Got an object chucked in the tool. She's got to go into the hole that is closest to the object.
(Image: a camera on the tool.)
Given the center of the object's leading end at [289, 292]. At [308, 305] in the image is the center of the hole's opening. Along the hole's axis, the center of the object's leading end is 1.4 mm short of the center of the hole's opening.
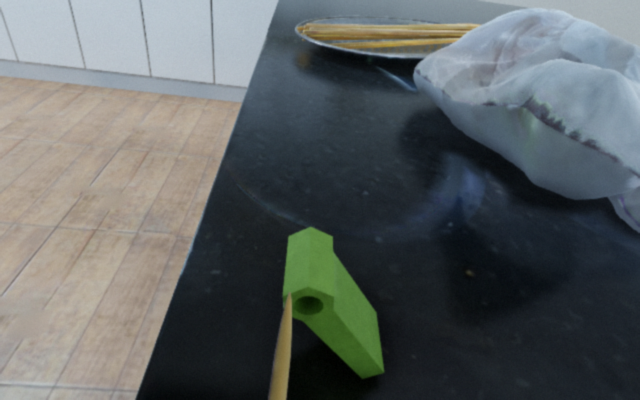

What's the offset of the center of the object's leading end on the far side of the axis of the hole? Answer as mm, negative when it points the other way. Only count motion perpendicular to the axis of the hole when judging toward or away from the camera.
-7.8
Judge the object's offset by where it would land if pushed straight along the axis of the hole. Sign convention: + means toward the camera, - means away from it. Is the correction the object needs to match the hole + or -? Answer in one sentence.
The correction is -.
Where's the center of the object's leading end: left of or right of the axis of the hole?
Left
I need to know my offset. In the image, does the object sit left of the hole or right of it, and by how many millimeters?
Left of it, 6.2 mm
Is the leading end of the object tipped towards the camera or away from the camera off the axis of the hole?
Away
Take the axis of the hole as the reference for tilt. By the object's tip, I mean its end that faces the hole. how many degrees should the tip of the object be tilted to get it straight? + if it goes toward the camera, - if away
+6°
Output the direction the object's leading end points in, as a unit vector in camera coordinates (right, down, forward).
[0.00, -0.51, 0.86]
